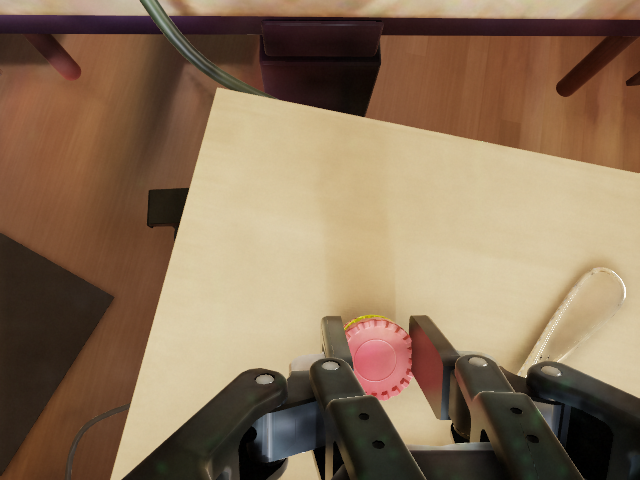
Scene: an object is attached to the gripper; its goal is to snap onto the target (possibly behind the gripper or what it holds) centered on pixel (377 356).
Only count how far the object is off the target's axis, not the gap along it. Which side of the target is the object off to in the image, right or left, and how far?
Left, 2.8 mm
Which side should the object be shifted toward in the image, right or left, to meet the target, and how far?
Right, 2.8 mm
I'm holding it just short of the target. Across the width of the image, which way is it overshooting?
To the left.
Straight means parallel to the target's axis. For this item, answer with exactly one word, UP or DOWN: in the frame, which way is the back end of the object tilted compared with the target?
DOWN
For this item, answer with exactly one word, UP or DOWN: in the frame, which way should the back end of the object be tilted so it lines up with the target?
UP
